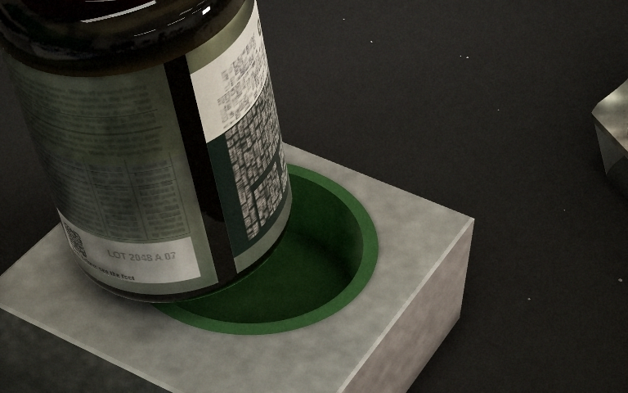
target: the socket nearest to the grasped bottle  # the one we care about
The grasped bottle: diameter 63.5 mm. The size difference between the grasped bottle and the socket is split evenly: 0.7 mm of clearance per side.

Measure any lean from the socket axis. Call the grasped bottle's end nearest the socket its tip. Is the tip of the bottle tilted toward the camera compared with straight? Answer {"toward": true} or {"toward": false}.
{"toward": false}
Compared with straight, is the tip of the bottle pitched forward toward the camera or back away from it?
The tip is pitched back away from the camera.
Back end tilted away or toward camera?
toward
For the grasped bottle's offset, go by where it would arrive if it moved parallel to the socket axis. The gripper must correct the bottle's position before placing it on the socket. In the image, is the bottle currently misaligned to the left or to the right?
To the left
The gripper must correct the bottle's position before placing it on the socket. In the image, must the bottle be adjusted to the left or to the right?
To the right
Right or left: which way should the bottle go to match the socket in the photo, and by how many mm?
Right, 18.7 mm
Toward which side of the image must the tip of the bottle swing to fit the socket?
Left
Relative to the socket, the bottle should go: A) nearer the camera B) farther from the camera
A
